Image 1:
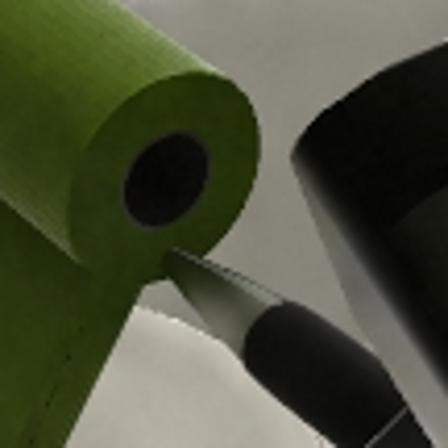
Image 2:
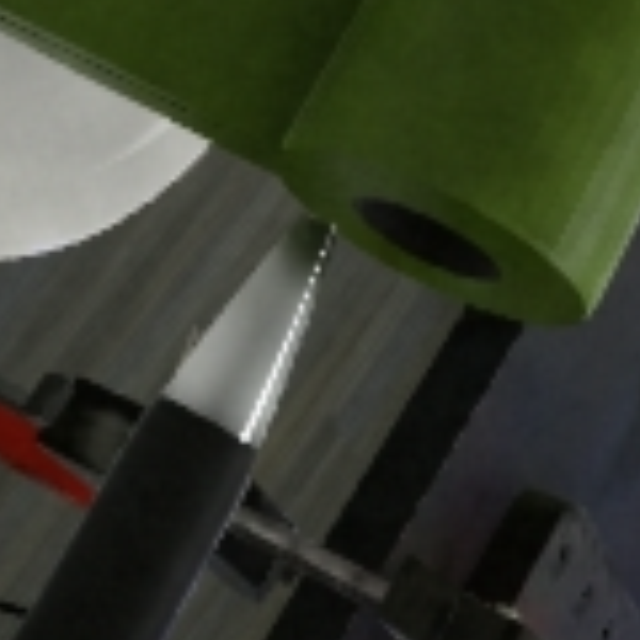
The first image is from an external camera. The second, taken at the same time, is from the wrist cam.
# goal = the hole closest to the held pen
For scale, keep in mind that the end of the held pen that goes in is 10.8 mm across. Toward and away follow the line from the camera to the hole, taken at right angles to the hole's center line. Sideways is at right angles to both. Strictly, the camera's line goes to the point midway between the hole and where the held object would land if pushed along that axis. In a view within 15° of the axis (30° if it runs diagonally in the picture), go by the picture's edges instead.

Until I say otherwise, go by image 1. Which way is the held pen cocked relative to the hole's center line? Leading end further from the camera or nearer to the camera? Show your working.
If it were straight, the held pen would be seen about 46° from end-on
It's seen about 50° from end-on
Its tail end leans 50 - 46 = 4° further from the camera, so its leading end points nearer to the camera
Answer: Nearer
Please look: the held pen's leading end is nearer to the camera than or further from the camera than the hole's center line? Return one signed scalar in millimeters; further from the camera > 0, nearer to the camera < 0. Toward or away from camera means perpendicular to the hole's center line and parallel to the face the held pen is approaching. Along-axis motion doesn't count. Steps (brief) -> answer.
Image 1: leading end at (171, 258), hole at (166, 180)
Image 2: leading end at (319, 223), hole at (425, 239)
Let g be the gap along the axis, d the offset away from image 1's camera, and s the offset downward in image 1
s ≈ 6.9 mm
In image 1 it looks 6.0 mm out along the axis: 0.7 g + 0.71 d - 0.01 s = 6.0
In image 2 it looks 3.0 mm out along the axis: 0.96 g + 0.26 d - 0.06 s = 3.0
Solving: g = 1.7 mm, d = 6.9 mm
Answer: 6.9
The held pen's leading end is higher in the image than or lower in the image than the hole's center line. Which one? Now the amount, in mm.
Lower, 6.9 mm
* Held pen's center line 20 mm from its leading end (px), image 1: (279, 341)
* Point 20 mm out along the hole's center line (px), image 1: (267, 257)
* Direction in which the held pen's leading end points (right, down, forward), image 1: [-0.60, -0.42, 0.69]
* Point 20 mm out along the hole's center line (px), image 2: (306, 458)
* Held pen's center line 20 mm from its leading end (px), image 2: (202, 433)
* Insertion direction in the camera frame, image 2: [0.50, -0.84, 0.20]
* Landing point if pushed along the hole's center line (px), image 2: (328, 206)
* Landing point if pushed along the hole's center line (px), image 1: (163, 252)
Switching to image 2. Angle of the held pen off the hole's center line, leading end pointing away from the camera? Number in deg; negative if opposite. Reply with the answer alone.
-4
